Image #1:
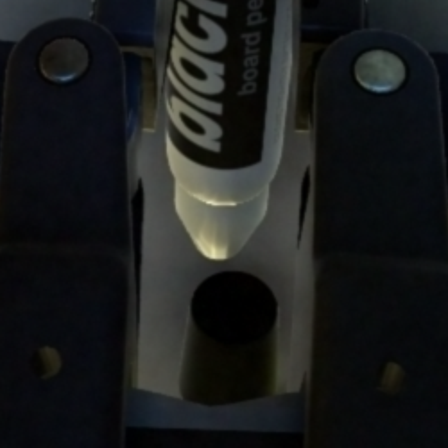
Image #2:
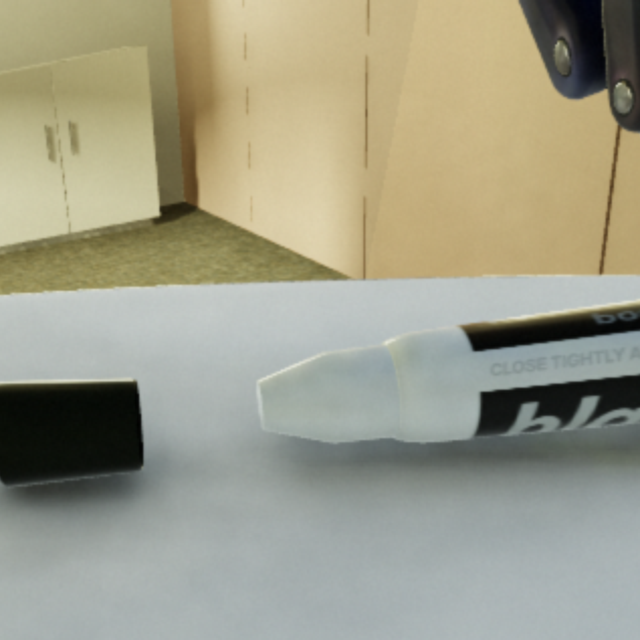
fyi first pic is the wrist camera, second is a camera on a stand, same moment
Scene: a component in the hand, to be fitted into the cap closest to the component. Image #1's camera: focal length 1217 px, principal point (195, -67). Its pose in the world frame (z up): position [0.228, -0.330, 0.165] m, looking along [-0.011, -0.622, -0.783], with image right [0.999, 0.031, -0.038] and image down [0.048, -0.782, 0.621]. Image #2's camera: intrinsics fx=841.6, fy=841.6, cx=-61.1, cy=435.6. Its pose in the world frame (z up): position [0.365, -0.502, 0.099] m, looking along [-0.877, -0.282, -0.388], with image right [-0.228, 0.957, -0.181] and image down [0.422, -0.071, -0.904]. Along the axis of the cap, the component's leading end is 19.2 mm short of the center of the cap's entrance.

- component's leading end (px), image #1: (219, 238)
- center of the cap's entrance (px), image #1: (234, 307)
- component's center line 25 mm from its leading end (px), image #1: (224, 138)
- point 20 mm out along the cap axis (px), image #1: (240, 234)
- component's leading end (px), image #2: (260, 405)
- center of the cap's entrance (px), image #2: (138, 424)
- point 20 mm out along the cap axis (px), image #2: (268, 415)
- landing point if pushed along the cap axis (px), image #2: (138, 414)
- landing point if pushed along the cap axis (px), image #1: (214, 308)
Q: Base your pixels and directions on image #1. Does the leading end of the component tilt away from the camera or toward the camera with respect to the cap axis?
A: away
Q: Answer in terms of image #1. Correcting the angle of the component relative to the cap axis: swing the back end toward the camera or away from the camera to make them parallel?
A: away
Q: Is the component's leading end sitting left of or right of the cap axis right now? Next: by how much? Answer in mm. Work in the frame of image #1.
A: left, 3.4 mm
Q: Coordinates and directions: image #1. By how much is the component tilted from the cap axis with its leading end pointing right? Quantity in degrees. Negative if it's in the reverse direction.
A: +1
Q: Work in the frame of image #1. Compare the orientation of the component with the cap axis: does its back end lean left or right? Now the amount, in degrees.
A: left, 1 degree
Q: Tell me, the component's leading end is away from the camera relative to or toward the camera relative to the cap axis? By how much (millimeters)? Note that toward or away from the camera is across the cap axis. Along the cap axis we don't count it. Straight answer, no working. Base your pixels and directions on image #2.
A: away, 3.0 mm
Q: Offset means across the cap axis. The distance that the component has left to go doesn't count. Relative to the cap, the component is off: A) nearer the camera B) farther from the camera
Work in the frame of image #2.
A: B
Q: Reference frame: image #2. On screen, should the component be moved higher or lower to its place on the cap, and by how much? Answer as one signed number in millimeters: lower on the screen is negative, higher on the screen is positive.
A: -1.7 mm
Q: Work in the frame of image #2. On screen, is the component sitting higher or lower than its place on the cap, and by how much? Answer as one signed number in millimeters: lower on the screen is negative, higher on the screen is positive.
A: +1.7 mm
